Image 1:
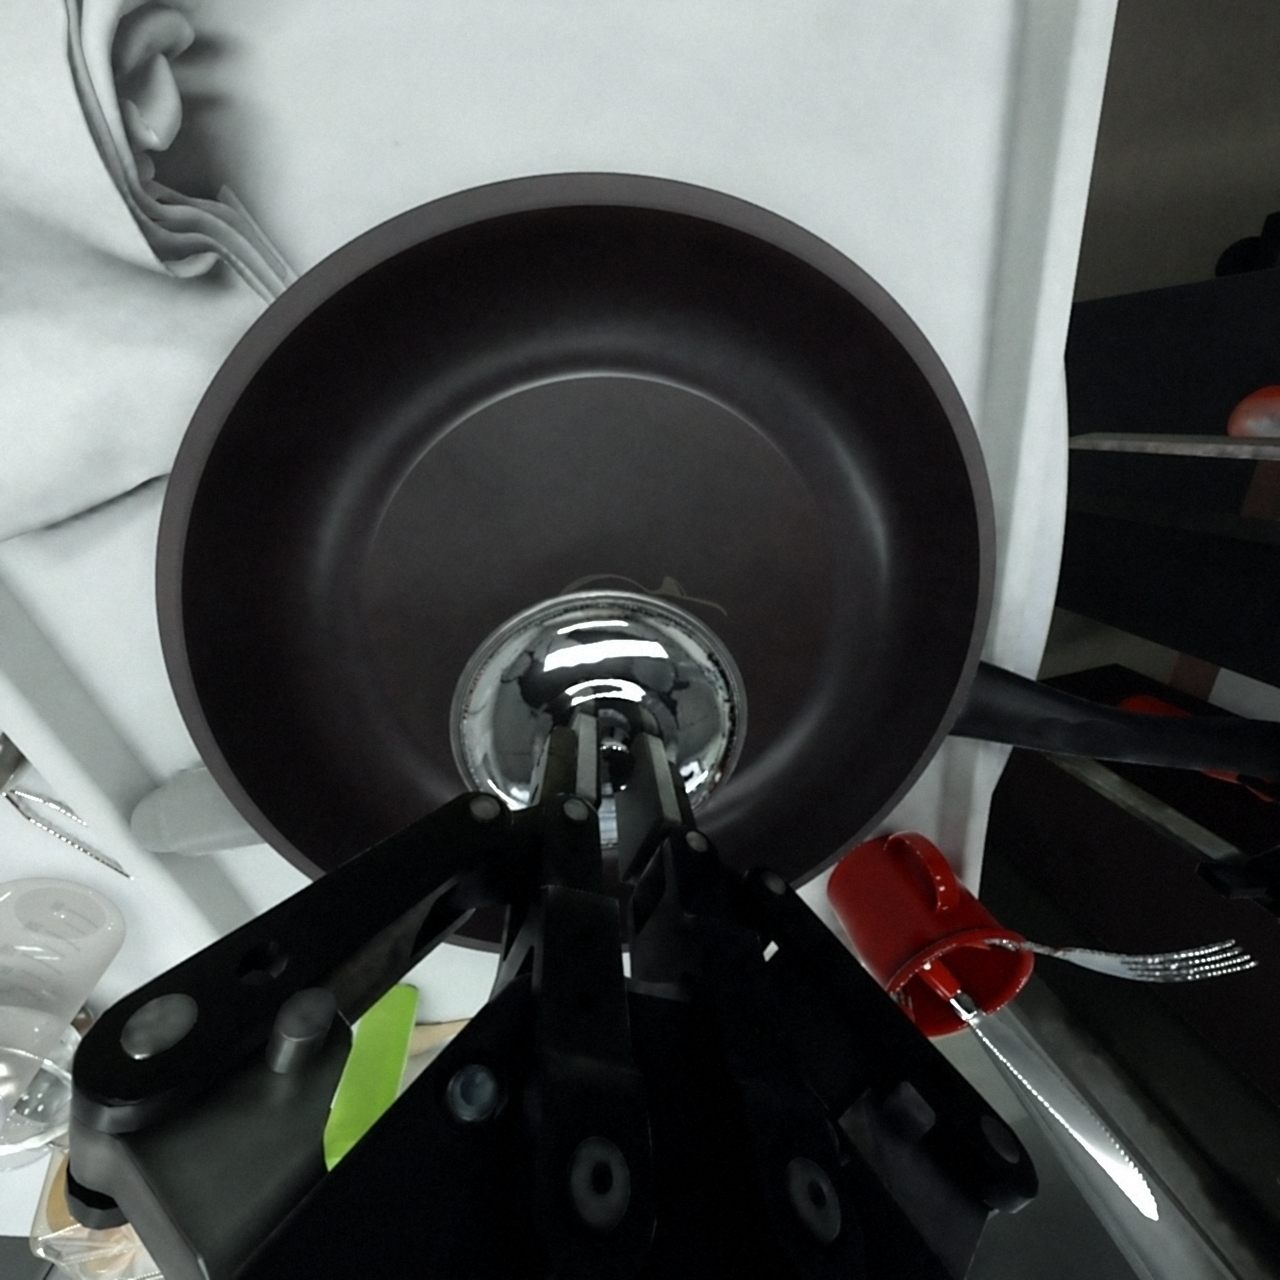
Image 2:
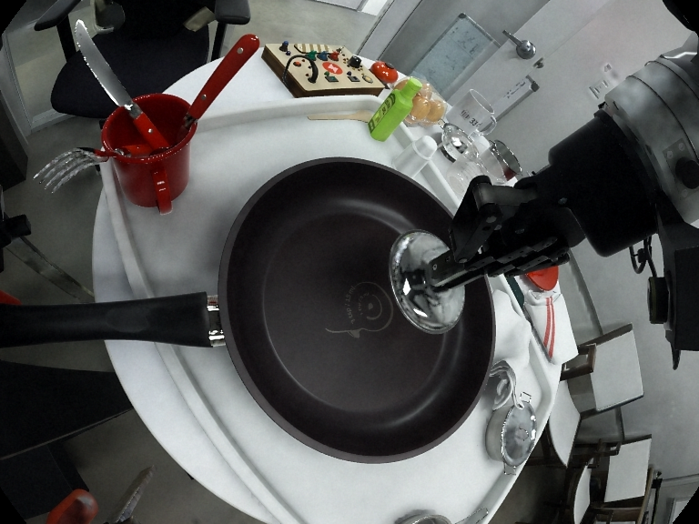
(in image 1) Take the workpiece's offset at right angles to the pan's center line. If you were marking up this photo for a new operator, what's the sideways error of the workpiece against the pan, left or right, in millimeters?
Left, 13.2 mm
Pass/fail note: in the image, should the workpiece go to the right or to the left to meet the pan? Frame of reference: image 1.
To the right
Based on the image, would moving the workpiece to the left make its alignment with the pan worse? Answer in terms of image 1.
Yes
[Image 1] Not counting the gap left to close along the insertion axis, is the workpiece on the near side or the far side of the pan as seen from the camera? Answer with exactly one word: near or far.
near
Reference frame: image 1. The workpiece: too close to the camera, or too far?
Too close
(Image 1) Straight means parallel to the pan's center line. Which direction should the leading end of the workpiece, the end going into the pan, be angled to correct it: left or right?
left
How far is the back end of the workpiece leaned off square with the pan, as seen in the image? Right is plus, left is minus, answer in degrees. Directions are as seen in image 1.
-1.6°
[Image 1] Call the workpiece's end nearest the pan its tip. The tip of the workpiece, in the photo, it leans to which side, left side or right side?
right
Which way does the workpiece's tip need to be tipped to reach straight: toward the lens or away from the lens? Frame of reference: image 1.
Toward the lens, by 4.3°.
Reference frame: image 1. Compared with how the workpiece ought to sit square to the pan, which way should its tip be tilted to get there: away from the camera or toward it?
Toward it
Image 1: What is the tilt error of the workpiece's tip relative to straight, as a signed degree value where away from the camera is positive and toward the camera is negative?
+4.3°
